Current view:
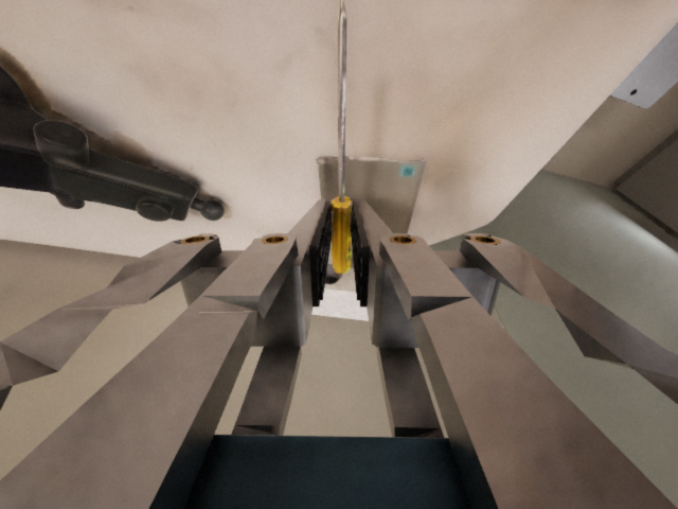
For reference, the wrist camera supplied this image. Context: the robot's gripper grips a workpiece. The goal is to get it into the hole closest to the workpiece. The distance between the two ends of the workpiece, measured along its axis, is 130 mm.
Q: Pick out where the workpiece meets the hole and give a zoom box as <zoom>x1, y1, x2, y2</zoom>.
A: <zoom>290, 200, 400, 310</zoom>
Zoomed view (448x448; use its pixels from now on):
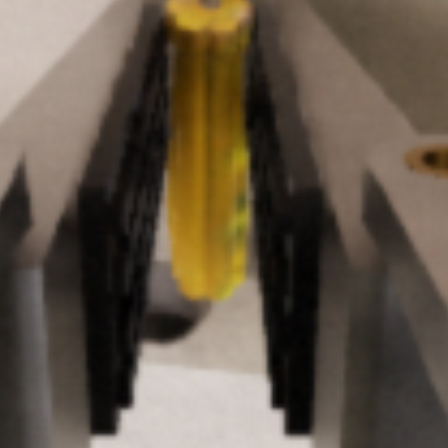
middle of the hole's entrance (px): [156, 299]
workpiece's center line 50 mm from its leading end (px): [208, 49]
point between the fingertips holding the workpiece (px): [208, 80]
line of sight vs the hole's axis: 38°
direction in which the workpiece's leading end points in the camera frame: [0.01, 0.66, 0.75]
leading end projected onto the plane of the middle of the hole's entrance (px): [209, 292]
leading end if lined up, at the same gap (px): [155, 286]

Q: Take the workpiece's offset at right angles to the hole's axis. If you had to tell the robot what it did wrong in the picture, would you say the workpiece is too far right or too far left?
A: I'd say it's too far right.

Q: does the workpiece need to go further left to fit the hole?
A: yes
